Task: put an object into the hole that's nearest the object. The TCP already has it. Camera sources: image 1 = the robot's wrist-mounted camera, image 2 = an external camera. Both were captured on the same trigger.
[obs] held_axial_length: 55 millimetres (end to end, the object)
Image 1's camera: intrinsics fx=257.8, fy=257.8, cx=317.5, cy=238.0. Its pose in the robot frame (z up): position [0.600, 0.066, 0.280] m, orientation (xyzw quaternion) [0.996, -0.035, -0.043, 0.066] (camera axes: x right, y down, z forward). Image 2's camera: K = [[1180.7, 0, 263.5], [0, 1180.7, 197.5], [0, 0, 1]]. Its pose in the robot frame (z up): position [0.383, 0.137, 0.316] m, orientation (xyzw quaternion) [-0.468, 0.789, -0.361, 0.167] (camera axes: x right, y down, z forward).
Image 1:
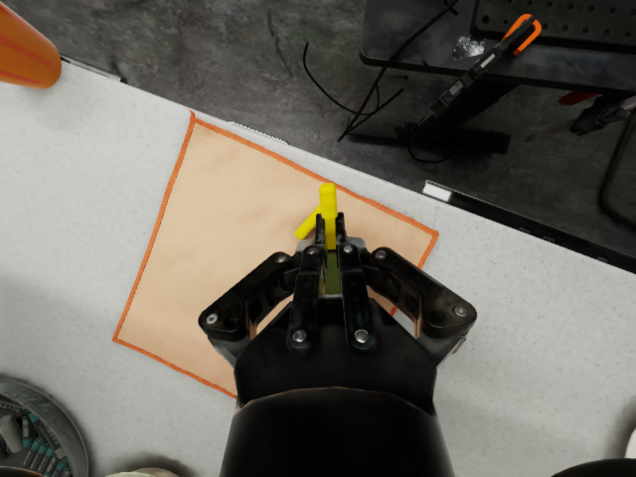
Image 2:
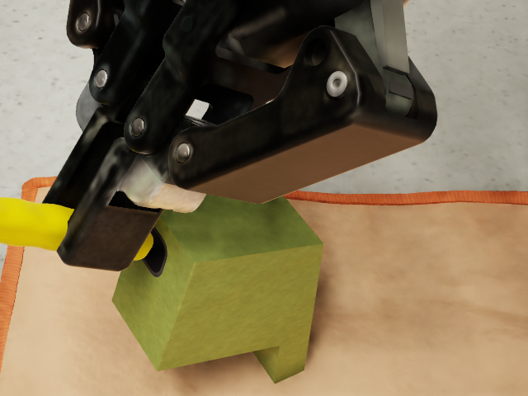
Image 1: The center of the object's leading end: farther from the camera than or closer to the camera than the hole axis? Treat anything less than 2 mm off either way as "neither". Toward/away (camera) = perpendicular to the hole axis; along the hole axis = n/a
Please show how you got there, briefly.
Image 1: leading end at (332, 247), hole at (332, 249)
Image 2: leading end at (145, 240), hole at (152, 249)
Let g be the gap along the axis, d the offset away from image 1's camera, and s the offset to the right in image 1
s ≈ -0.2 mm
In image 1 it looks 1.6 mm out along the axis: 0.9 g + 0.43 d = 1.6
In image 2 it looks -2.9 mm across the axis (down is positive): 0.74 d - 0.67 s = -2.9
Solving: g = 3.7 mm, d = -4.1 mm
Answer: closer
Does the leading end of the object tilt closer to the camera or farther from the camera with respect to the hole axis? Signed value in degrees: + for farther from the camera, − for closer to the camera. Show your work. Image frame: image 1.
If it were straight, the object would be seen about 65° from end-on
It's seen about 48° from end-on
Its rear end leans 65 - 48 = 17° closer to the camera, so its leading end points farther from the camera
Answer: 17
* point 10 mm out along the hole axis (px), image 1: (331, 238)
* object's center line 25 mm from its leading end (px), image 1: (330, 221)
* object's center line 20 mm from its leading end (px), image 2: (88, 232)
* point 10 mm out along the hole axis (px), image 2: (122, 254)
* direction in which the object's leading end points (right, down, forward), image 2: [0.69, 0.14, 0.71]
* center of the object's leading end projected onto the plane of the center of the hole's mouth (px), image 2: (156, 239)
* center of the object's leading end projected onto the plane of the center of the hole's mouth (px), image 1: (332, 251)
